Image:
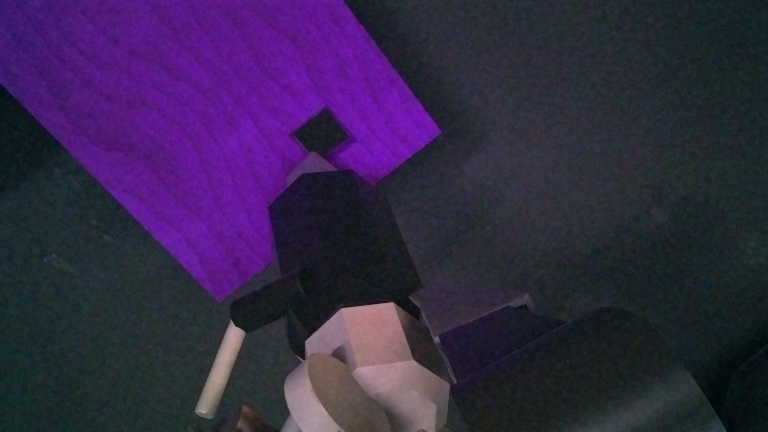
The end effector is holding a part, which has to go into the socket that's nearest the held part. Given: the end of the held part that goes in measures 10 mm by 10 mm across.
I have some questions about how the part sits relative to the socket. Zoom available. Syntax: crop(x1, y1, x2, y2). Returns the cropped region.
crop(210, 60, 420, 270)
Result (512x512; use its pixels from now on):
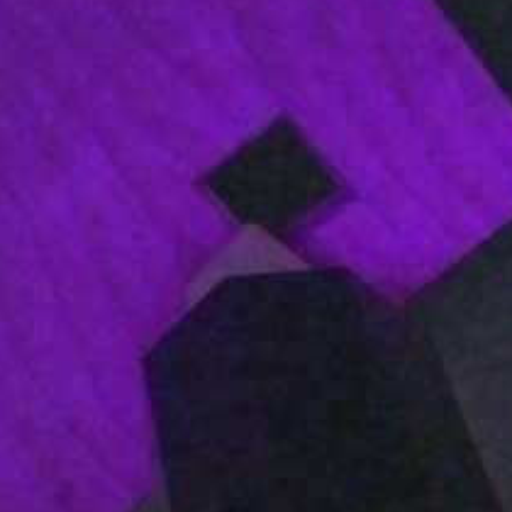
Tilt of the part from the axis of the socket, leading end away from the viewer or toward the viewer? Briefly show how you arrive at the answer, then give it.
If it were straight, the part would be seen about 20° from end-on
It's seen about 31° from end-on
Its rear end leans 31 - 20 = 11° away from the viewer, so its leading end points toward the viewer
So: toward
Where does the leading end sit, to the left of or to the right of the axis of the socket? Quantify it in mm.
left, 4.6 mm
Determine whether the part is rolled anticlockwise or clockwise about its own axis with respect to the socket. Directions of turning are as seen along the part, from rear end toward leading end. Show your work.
Across its leading end, its midline runs from [221, 291] to [276, 237]
Matched to the socket, that would run from [217, 287] to [281, 241]
So it's rolled about 9° anticlockwise
So: anticlockwise
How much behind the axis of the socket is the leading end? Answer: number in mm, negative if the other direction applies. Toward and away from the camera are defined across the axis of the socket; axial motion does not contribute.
5.3
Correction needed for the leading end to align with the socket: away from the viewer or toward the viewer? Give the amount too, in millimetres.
toward, 5.3 mm
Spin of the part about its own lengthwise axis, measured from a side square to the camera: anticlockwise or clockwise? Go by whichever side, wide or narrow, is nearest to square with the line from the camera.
anticlockwise
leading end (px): [249, 264]
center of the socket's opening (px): [274, 193]
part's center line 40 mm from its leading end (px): [316, 494]
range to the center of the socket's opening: 21.1 cm
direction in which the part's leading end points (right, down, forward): [-0.21, -0.53, 0.82]
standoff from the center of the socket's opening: 3.5 mm
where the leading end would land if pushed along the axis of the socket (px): [245, 253]
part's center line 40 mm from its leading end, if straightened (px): [293, 420]
